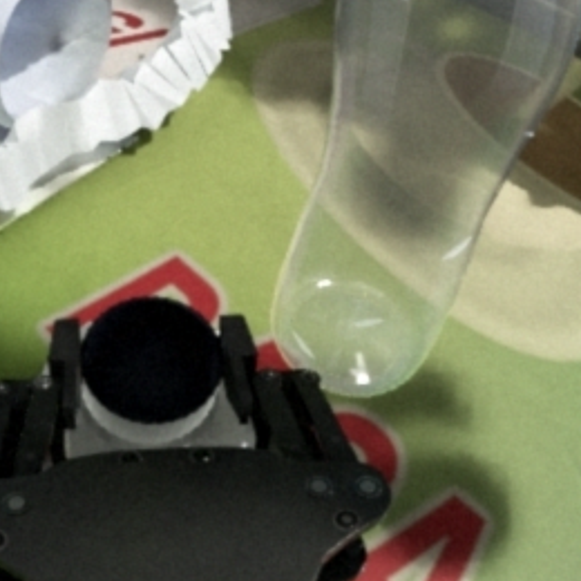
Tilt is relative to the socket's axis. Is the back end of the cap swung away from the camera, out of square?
No
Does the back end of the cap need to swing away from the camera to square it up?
Yes
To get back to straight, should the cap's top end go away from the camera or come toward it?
Away
